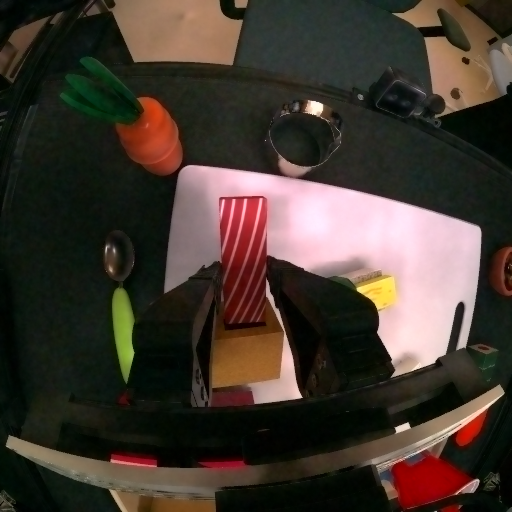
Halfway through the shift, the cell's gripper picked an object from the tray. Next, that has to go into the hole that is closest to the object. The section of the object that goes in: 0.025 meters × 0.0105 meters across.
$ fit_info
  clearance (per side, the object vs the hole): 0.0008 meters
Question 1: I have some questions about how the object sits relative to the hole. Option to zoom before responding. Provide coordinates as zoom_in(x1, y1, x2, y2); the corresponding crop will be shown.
zoom_in(150, 160, 370, 380)
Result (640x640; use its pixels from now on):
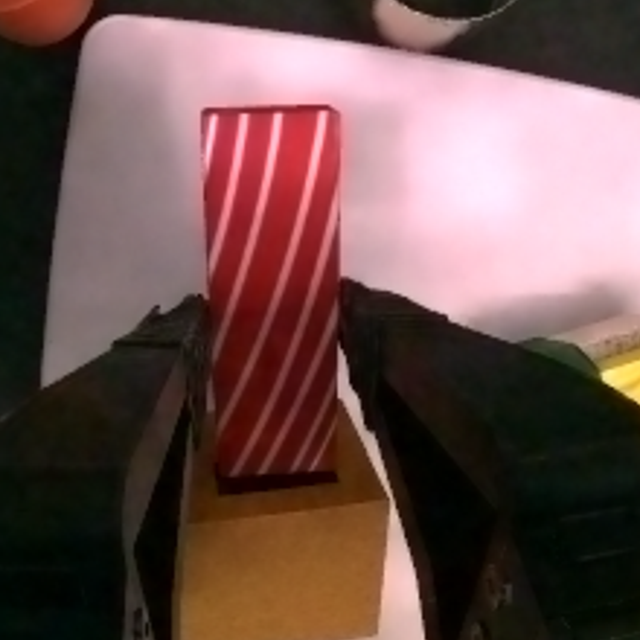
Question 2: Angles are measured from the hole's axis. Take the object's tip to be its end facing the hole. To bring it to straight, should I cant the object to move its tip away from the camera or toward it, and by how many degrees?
Tip away from the camera, 2°
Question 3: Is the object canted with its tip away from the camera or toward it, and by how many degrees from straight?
Tip toward the camera, 2°
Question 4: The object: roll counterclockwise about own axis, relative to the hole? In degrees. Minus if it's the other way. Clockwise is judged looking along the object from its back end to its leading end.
-3
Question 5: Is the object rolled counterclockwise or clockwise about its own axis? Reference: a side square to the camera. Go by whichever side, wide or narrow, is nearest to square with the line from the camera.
Counterclockwise
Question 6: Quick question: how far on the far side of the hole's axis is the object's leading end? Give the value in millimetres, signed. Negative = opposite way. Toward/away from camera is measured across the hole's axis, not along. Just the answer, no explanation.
0.4
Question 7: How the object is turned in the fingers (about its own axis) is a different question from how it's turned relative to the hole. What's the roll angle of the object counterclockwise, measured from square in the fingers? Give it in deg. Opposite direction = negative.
3
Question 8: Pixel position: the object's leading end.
[275, 462]
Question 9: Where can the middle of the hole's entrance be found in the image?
[275, 472]
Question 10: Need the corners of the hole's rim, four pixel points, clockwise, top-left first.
[212, 463], [327, 450], [340, 481], [218, 496]
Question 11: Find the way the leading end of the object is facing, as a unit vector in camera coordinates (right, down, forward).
[0.00, 0.94, 0.35]
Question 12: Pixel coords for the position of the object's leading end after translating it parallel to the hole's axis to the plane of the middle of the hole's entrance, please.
[275, 471]
